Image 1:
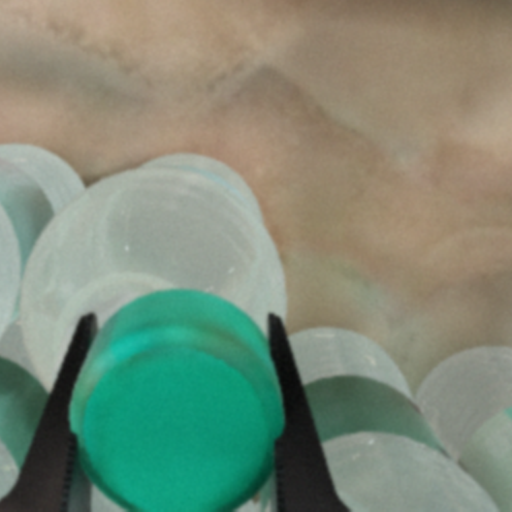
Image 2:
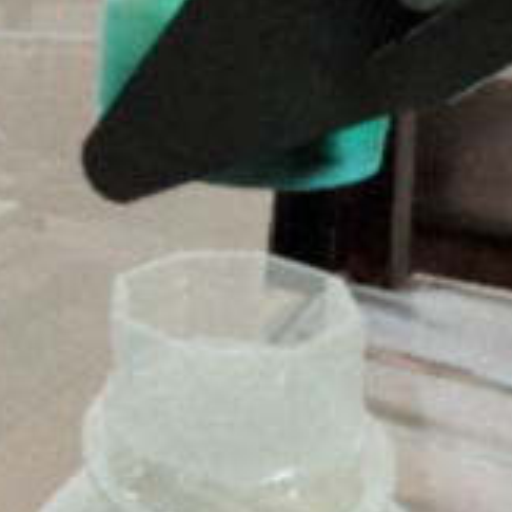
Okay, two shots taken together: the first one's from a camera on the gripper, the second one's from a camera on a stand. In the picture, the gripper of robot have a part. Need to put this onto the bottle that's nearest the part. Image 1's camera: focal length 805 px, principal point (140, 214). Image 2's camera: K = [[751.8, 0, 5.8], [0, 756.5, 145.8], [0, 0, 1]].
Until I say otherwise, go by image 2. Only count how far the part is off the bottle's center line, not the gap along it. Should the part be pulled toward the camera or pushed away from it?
pulled
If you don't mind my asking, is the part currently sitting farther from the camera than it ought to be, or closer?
farther
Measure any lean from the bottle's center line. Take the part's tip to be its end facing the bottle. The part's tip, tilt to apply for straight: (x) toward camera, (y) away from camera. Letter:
x
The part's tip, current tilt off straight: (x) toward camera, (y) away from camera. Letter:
y
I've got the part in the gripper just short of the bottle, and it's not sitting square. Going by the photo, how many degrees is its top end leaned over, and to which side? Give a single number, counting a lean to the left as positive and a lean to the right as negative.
-7°
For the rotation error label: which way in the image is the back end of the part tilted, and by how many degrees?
Right, 7°
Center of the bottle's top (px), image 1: (120, 376)
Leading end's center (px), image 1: (181, 379)
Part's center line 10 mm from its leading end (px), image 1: (177, 408)
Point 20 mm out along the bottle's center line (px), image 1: (103, 416)
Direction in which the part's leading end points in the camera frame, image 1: [0.10, -0.23, 0.97]
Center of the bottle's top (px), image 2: (229, 295)
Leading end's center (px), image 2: (230, 143)
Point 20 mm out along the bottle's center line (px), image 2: (227, 103)
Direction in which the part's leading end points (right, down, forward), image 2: [-0.02, 0.95, 0.30]
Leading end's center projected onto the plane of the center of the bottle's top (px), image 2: (231, 250)
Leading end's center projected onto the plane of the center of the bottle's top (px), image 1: (185, 356)
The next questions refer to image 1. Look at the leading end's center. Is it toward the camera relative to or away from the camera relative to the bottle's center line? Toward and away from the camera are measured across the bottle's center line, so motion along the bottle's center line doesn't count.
Toward
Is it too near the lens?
Yes
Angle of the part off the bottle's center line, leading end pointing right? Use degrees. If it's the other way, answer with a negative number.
-2
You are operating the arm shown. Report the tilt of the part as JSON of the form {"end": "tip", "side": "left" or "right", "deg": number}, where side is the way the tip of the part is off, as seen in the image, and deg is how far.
{"end": "tip", "side": "left", "deg": 2}
